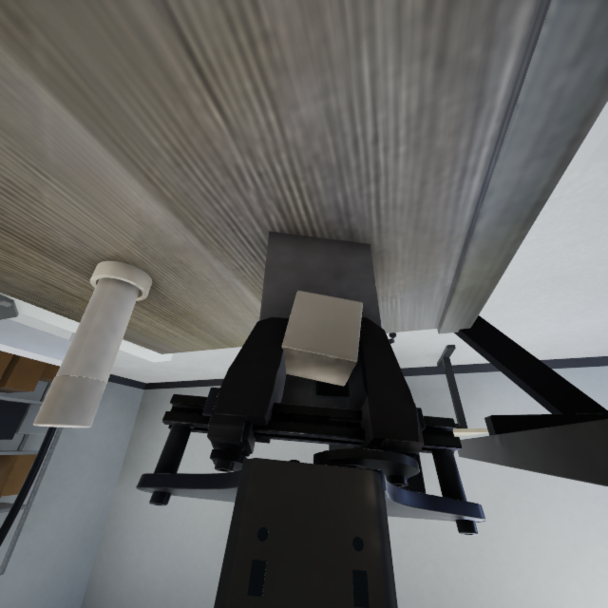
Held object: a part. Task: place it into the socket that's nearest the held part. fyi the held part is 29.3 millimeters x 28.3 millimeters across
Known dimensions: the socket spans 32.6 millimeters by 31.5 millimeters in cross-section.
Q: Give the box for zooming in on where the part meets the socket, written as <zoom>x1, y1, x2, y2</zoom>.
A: <zoom>210, 220, 460, 470</zoom>
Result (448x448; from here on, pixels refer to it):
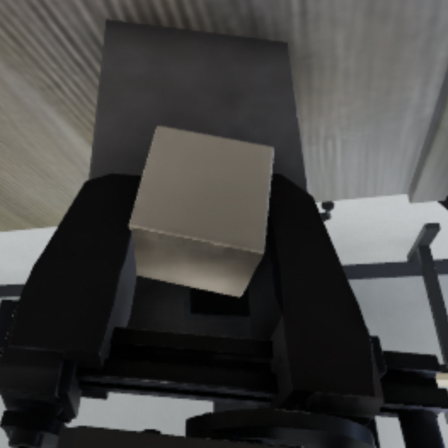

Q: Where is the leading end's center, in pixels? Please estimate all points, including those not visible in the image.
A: [195, 237]

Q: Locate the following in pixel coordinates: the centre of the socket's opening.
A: [243, 260]

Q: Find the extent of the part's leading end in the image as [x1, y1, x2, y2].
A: [132, 184, 252, 298]

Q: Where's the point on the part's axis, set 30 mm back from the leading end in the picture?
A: [206, 184]

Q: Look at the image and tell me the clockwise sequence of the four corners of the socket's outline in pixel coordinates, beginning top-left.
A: [189, 206], [290, 214], [302, 318], [190, 313]

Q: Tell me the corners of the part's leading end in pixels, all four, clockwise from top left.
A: [155, 184], [252, 204], [241, 298], [132, 275]

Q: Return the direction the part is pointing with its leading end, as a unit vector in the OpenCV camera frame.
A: [-0.04, 0.56, 0.83]

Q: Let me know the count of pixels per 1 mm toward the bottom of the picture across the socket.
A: 3.4

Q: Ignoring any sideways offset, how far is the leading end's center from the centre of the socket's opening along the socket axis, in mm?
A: 8.5 mm

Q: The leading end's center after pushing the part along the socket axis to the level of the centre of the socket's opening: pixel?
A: [189, 246]

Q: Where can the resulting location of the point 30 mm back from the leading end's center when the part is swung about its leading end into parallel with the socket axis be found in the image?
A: [223, 197]

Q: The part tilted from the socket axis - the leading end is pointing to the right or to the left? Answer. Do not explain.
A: Right

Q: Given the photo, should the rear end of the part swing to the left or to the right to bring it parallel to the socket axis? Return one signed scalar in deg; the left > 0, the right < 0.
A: -7

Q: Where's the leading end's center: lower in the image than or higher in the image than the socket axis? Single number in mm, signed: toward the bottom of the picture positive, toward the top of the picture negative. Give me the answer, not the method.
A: -3.5

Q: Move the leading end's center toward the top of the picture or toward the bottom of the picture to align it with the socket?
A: Down

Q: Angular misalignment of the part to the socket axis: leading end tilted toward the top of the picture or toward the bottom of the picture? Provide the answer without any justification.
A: Down

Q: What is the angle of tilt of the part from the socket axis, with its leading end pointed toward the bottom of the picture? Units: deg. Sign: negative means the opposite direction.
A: 6

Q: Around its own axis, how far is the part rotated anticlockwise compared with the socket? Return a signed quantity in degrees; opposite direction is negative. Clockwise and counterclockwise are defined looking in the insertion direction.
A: -11
